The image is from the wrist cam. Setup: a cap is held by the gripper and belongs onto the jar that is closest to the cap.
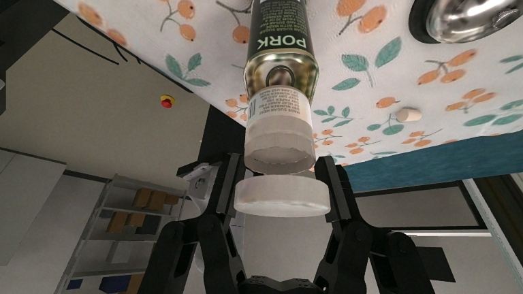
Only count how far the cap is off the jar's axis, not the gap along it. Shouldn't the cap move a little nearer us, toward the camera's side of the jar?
No

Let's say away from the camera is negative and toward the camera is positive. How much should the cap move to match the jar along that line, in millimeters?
-3 mm

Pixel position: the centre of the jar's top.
(279, 163)

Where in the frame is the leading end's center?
(280, 189)

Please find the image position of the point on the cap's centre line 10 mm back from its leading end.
(280, 206)

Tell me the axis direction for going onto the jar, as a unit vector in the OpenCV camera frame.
[0.03, -0.88, 0.48]

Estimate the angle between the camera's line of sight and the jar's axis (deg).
66.7°

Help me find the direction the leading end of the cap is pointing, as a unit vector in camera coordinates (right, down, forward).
[0.04, -0.88, 0.47]

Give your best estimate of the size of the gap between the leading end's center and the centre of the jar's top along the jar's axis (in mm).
19 mm

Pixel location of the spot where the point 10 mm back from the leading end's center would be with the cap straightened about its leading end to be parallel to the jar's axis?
(281, 206)

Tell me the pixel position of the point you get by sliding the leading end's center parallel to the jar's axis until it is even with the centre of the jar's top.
(280, 161)

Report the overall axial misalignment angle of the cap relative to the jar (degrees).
1.0°
